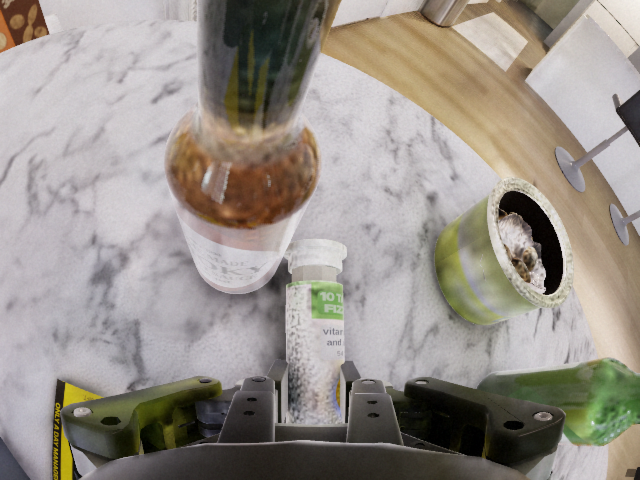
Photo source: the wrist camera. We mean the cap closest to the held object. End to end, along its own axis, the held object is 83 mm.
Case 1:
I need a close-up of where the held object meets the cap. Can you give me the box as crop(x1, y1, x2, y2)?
crop(170, 200, 410, 440)
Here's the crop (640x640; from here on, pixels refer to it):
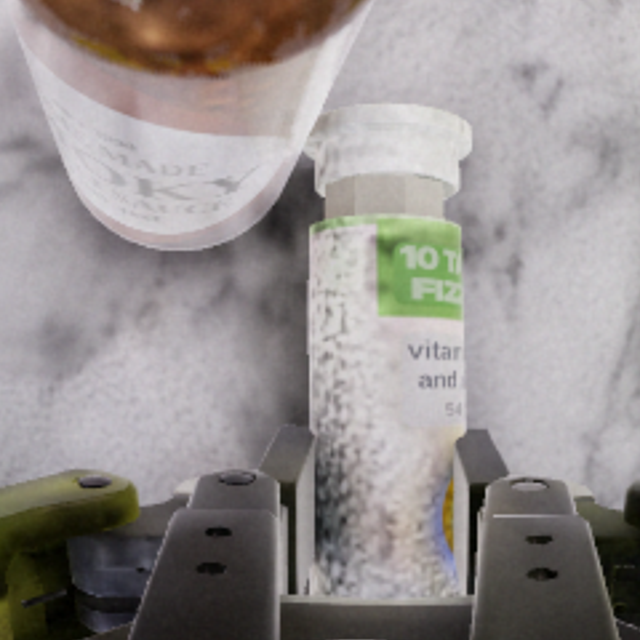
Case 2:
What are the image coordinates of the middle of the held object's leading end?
(385, 188)
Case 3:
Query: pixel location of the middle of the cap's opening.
(387, 190)
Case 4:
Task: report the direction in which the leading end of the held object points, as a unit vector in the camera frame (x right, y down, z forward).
[-0.01, -0.94, 0.33]
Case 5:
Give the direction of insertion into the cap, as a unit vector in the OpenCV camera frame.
[0.00, -0.94, 0.35]
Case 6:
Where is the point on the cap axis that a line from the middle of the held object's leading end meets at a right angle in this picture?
(387, 191)
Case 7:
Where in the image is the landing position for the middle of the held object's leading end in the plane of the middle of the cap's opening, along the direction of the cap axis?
(385, 187)
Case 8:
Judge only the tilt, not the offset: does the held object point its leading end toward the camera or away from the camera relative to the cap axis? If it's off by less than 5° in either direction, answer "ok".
ok
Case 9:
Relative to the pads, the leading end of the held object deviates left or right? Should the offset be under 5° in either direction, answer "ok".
ok
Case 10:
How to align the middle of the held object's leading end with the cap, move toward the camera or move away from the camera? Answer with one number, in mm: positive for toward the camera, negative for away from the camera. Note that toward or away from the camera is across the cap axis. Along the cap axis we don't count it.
-2.6
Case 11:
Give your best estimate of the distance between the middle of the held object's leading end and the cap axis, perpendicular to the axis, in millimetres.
2.6 mm
